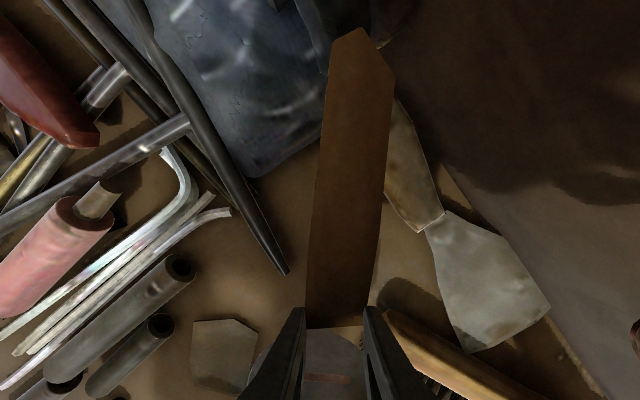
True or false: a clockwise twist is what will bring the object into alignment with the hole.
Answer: True
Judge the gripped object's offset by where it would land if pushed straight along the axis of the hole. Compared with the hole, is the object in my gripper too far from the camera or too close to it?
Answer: It's too far from the camera.
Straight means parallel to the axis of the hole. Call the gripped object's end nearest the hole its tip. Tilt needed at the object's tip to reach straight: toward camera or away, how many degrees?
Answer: Toward, 15°
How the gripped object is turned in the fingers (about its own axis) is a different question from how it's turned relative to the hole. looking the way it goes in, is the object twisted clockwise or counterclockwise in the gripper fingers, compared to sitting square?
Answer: counterclockwise
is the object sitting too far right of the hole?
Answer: yes
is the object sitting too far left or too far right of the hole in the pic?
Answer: too far right
